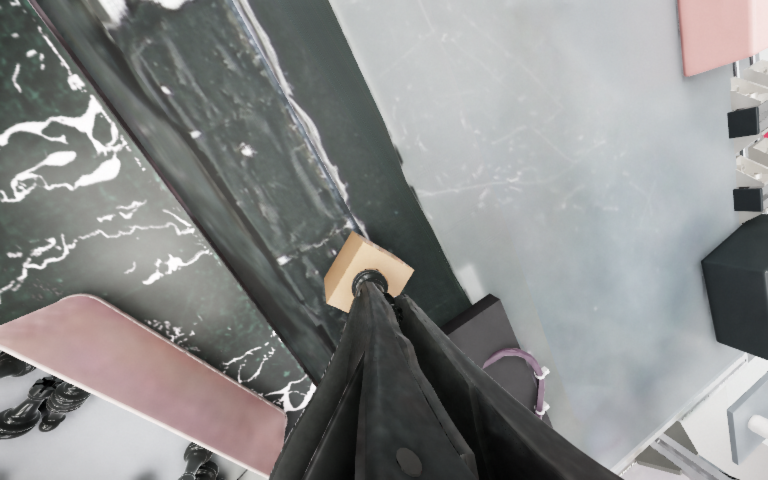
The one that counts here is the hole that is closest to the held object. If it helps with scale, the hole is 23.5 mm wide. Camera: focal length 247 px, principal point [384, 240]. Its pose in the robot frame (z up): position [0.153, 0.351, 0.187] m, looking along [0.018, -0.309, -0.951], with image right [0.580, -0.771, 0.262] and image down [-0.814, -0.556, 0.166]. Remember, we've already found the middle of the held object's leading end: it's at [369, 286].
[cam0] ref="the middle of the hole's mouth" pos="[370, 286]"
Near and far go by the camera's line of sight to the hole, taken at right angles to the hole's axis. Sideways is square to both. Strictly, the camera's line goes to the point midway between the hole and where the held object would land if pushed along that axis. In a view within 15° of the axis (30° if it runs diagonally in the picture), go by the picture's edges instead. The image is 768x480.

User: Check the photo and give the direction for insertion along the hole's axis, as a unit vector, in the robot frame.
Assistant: [0.00, 0.00, -1.00]
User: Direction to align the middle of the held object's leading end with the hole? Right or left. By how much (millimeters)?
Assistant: right, 0.5 mm
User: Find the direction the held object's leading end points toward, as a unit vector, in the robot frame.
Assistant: [0.00, 0.02, -1.00]
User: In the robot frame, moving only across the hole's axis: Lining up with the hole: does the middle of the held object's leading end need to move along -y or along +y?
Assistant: -y
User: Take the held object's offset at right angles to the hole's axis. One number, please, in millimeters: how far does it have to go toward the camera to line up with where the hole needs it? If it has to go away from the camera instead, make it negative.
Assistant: -8.3 mm
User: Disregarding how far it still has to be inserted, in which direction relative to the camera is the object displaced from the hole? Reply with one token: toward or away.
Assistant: toward
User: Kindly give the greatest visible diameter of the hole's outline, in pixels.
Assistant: 38 px
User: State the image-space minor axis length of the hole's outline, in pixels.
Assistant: 35 px
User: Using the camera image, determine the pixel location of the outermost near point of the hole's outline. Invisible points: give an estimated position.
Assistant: [361, 271]
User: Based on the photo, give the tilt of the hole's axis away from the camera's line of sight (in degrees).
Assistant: 24 degrees
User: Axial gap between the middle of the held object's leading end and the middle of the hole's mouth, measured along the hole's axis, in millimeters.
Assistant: 17.7 mm
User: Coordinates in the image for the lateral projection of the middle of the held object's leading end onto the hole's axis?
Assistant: [377, 297]
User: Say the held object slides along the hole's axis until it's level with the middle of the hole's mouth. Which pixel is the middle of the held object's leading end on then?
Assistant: [363, 276]
